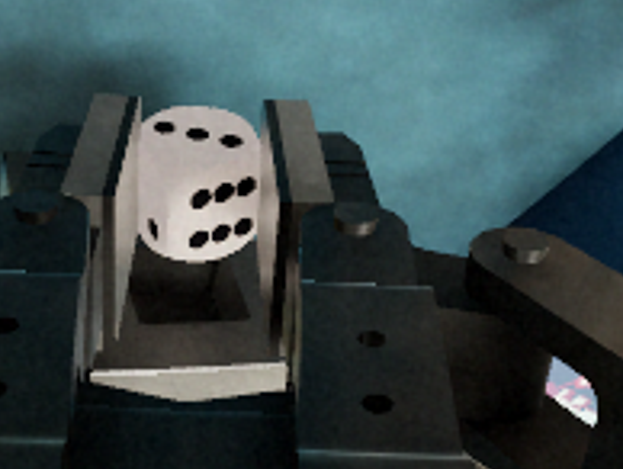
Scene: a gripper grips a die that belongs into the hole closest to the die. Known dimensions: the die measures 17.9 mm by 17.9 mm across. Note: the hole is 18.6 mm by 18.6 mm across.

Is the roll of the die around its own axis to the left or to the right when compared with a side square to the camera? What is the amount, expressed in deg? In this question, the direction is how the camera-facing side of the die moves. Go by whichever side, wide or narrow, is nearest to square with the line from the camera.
right, 28 degrees
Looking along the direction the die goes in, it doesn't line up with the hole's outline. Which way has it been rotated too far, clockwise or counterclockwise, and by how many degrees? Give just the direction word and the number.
counterclockwise 13
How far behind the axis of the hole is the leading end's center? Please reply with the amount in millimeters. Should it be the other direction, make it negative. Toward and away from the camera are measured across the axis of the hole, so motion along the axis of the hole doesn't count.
2.3
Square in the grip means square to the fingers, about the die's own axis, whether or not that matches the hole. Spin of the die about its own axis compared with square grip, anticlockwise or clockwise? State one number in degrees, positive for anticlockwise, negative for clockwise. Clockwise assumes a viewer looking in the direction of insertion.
28
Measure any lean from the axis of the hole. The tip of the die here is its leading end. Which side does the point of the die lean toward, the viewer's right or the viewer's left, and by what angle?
The viewer's right, 8°
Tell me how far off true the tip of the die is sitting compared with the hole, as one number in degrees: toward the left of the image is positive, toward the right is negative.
-8°
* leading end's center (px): (193, 228)
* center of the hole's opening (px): (183, 283)
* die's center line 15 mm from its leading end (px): (196, 149)
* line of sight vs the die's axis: 53 degrees
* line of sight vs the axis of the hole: 50 degrees
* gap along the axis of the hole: 9.8 mm
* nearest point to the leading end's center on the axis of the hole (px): (193, 237)
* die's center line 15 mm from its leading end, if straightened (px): (210, 151)
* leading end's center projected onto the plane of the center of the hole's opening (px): (183, 274)
